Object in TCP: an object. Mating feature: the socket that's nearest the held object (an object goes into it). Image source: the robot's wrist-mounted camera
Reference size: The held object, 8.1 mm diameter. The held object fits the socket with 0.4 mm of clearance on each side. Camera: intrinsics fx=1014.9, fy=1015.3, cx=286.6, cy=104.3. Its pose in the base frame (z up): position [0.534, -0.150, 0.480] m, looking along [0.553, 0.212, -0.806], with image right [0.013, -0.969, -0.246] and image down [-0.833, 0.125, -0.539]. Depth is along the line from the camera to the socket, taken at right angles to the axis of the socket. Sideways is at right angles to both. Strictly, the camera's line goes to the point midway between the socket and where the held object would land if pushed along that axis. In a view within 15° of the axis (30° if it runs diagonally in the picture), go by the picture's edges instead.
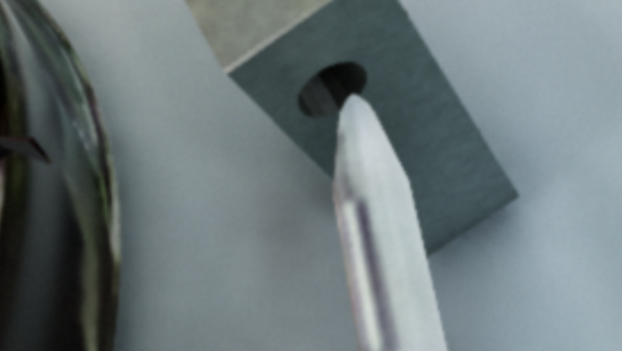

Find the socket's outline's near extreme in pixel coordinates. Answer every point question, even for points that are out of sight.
(319, 70)

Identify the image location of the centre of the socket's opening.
(332, 90)

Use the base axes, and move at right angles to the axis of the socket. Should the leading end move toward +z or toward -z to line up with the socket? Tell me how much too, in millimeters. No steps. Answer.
+z, 0.3 mm

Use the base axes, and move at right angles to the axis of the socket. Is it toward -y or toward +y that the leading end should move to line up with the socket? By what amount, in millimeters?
+y, 1.5 mm

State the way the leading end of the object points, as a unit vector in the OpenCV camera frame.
[-0.10, -0.73, 0.67]

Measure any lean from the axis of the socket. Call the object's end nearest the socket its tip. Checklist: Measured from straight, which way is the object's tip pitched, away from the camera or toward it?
The tip is pitched 9° away from the camera.

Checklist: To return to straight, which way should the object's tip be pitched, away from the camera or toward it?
The tip should be pitched 9° toward the camera.

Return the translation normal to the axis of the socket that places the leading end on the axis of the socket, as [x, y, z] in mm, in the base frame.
[-0.7, 1.5, 0.3]

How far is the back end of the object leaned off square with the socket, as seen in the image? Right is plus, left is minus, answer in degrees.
-16°

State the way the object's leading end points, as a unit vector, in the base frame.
[0.98, 0.15, -0.12]

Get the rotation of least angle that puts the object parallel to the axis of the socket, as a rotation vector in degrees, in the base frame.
[3, -6, 17]

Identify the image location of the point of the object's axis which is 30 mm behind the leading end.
(397, 326)

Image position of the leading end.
(353, 97)

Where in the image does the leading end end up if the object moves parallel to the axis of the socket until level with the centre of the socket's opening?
(345, 85)

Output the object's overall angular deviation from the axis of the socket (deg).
18 deg
